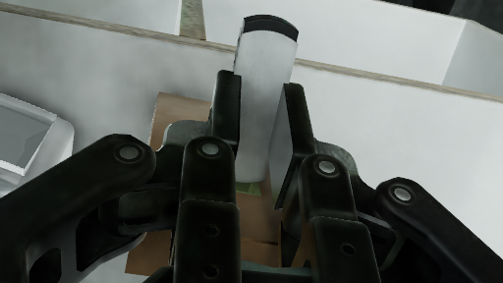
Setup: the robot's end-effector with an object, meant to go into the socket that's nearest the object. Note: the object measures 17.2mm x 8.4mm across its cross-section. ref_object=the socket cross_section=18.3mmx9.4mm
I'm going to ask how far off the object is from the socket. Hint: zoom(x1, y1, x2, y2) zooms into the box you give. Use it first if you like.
zoom(120, 10, 360, 250)
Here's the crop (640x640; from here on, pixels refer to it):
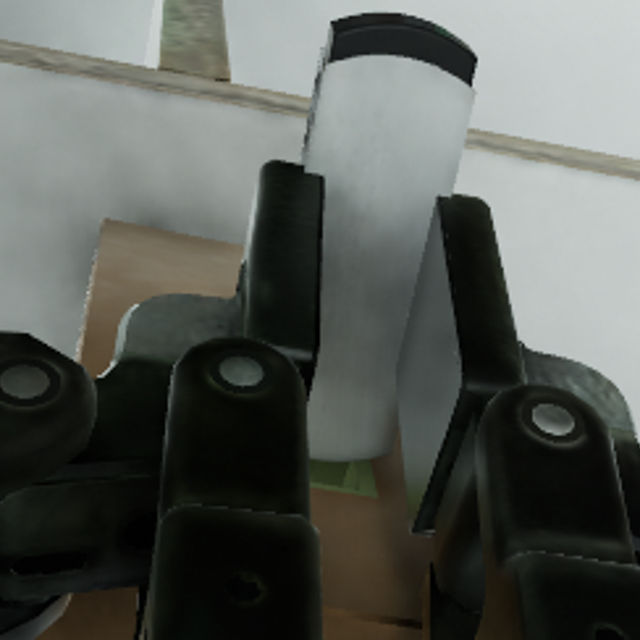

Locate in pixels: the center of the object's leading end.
(317, 455)

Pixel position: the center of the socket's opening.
(285, 459)

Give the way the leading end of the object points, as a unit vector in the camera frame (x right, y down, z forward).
[-0.19, 0.90, 0.39]

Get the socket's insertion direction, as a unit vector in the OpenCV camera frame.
[-0.24, 0.88, 0.40]

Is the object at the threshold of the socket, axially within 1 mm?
Yes

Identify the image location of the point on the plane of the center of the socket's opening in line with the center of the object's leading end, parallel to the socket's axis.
(316, 458)

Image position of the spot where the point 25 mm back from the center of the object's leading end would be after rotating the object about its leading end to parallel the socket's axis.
(366, 278)

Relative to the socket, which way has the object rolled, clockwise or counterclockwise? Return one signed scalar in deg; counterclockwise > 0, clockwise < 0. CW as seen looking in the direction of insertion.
-1.4

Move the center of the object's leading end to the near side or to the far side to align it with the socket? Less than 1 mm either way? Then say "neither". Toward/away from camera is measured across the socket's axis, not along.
Near side

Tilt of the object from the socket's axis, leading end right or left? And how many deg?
3.1° right

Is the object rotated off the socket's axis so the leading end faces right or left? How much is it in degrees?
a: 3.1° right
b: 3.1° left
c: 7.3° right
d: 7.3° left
a

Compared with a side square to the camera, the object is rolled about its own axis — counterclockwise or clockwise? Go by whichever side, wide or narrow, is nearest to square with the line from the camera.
Counterclockwise

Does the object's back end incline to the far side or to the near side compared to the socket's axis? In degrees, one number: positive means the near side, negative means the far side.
-0.4

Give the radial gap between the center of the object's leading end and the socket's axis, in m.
0.0044
